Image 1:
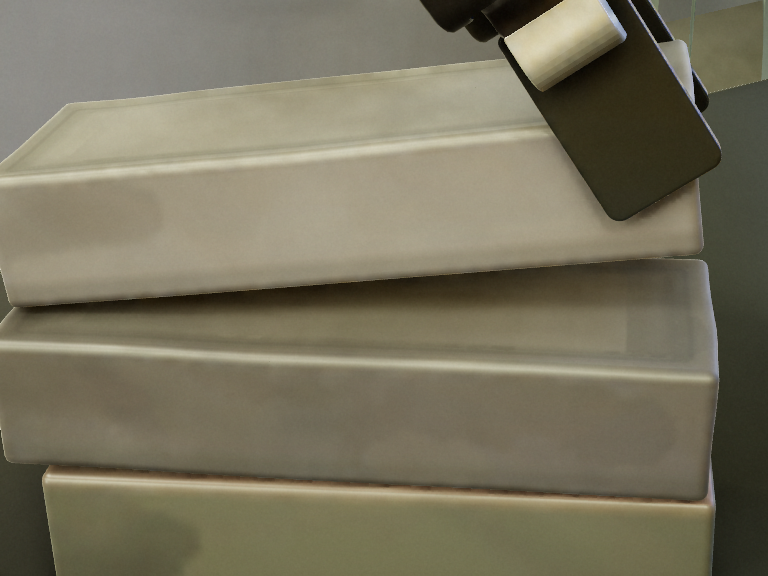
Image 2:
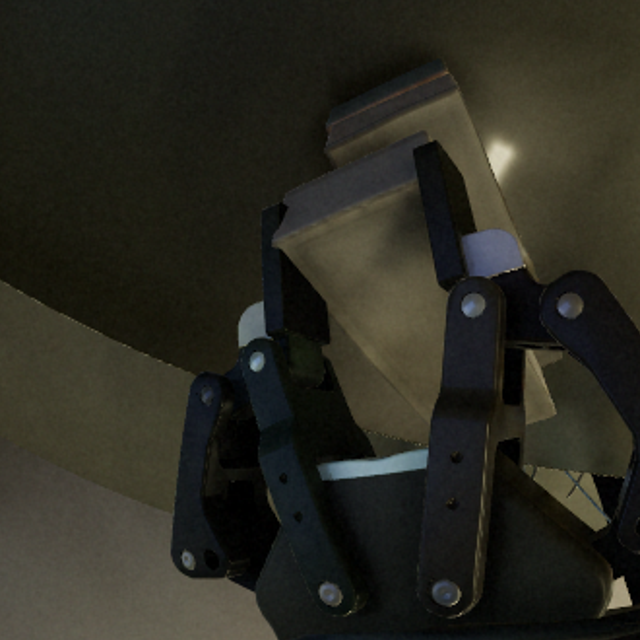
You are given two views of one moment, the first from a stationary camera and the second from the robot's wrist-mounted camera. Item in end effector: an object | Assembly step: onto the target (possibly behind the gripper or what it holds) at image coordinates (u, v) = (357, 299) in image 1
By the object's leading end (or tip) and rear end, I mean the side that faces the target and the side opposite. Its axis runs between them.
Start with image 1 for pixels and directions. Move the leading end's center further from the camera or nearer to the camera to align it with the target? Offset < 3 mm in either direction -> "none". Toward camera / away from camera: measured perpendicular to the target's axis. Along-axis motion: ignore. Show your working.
Image 1: leading end at (362, 235), target at (357, 299)
Image 2: leading end at (436, 299), target at (465, 273)
Let g be the gap along the axis, d the offset away from image 1's camera, and s the offset to the right in image 1
s ≈ 1.7 mm
In image 1 it looks 12.3 mm out along the axis: 0.9 g + 0.43 d = 12.3
In image 2 it looks -12.5 mm across the axis (right is positive): -0.93 d - 0.36 s = -12.5
Solving: g = 7.6 mm, d = 12.8 mm
Final answer: Nearer

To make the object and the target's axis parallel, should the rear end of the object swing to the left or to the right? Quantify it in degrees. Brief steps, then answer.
Leading end at (362, 235)
20 mm back along its center line: (346, 137)
If it were straight, that would be at (357, 137)
The difference has a component of 11.4 px to the left
At about 5.32 px/mm, that's 11.4 / 5.32 = 2.1 mm
Its rear end leans asin(2.1 / 20) = 6° that way, so its leading end points to the right
Final answer: 6° right

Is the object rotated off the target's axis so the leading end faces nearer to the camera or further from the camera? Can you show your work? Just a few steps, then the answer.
If it were straight, the object would be seen about 67° from end-on
It's seen about 69° from end-on
Its rear end leans 69 - 67 = 2° further from the camera, so its leading end points nearer to the camera
Final answer: Nearer

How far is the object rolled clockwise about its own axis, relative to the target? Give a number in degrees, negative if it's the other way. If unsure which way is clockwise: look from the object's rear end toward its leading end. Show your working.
Across its leading end, its midline runs from (51, 261) to (699, 206)
Matched to the target, that would run from (53, 260) to (699, 208)
So it's rolled about 1° anticlockwise
Final answer: -1
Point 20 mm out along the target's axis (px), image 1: (351, 200)
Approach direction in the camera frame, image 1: [0.04, 0.90, 0.43]
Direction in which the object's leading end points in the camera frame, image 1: [0.15, 0.91, 0.39]
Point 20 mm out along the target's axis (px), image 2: (473, 306)
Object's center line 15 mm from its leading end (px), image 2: (441, 329)
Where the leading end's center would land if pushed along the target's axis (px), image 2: (434, 287)
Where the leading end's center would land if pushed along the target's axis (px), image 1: (364, 270)
